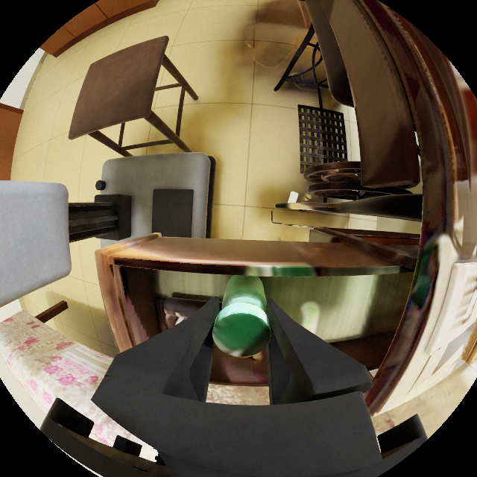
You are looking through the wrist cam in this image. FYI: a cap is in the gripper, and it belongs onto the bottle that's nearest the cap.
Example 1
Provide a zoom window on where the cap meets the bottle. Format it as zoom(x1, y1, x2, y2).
zoom(190, 270, 290, 370)
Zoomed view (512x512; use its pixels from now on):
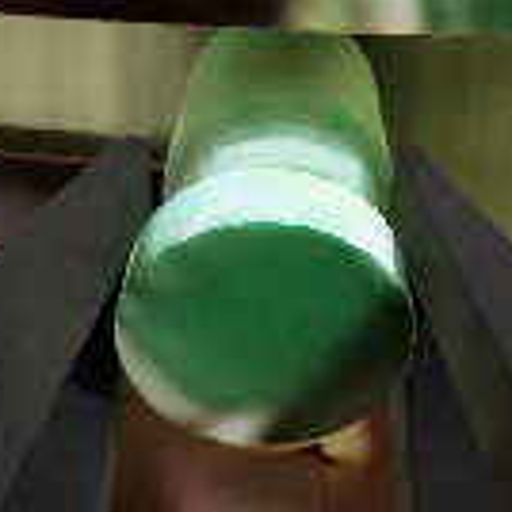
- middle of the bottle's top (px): (276, 253)
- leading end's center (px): (266, 283)
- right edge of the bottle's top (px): (384, 255)
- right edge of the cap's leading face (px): (404, 285)
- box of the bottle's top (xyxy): [170, 161, 383, 334]
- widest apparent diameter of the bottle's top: 214 px
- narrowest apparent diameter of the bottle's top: 173 px
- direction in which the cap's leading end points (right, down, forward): [0.03, -0.15, 0.99]

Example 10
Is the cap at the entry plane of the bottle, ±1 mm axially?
no
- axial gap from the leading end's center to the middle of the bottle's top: 9.4 mm
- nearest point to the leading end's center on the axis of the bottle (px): (274, 299)
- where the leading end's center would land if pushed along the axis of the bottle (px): (268, 238)
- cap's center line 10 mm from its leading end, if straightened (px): (263, 340)

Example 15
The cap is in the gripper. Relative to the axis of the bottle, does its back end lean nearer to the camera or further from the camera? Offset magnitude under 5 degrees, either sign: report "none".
none

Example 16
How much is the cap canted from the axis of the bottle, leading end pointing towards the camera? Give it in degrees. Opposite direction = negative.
0

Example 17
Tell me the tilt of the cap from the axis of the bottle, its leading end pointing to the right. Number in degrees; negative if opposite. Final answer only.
-1

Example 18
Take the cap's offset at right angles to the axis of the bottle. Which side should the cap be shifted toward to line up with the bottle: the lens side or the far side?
the far side

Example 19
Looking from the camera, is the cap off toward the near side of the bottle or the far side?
Near side
